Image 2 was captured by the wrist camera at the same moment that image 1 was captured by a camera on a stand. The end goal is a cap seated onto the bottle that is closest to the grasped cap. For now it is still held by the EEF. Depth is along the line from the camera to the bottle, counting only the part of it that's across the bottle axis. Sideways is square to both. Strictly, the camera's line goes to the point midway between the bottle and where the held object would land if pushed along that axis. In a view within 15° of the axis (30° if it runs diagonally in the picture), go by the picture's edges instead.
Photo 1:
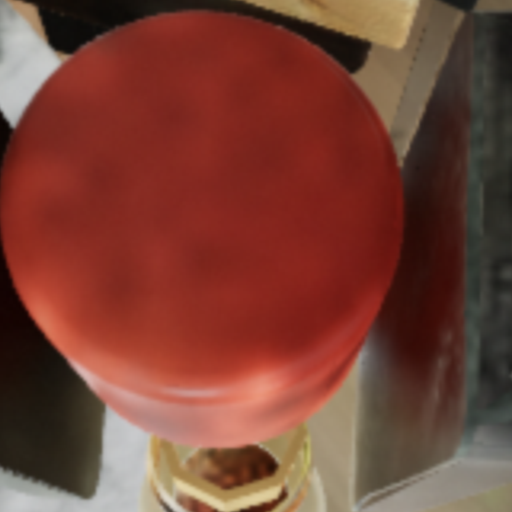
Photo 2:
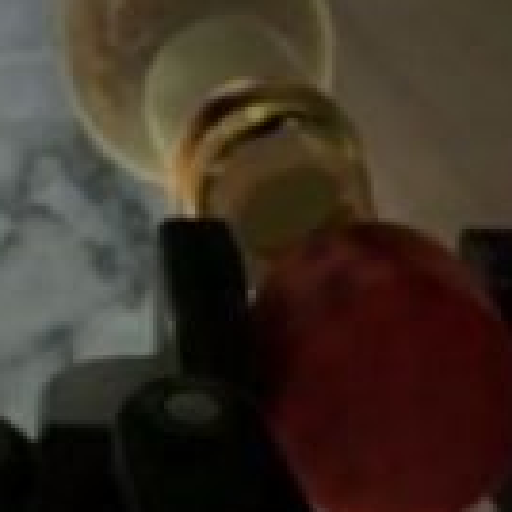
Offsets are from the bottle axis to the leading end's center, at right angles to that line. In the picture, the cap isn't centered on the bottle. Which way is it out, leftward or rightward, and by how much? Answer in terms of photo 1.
Leftward, 0.8 mm
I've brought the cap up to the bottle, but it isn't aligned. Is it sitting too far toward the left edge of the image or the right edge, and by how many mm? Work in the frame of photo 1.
The left edge, 0.8 mm
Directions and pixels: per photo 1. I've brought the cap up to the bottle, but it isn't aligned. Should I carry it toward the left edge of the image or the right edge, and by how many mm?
The right edge, 0.8 mm
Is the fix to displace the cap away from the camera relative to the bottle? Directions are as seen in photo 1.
No
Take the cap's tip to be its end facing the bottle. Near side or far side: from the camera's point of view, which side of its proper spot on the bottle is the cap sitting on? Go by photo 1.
Far side
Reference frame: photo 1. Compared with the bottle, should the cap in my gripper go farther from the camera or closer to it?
It should go closer to the camera.
